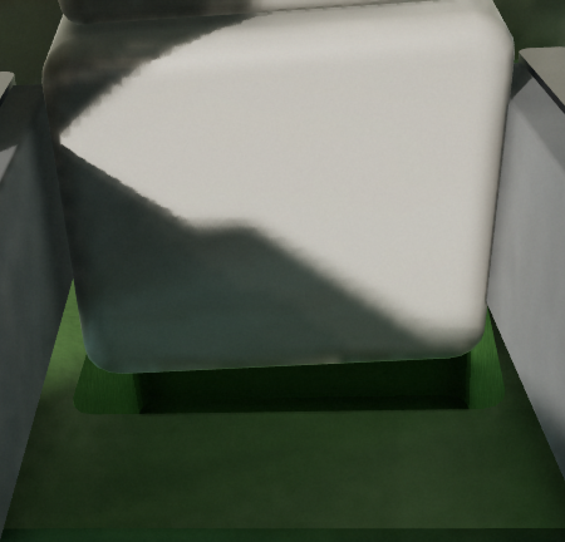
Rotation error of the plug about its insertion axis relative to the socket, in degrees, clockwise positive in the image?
-4
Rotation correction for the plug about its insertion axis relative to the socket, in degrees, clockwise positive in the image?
+4
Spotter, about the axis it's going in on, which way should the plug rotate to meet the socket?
Clockwise
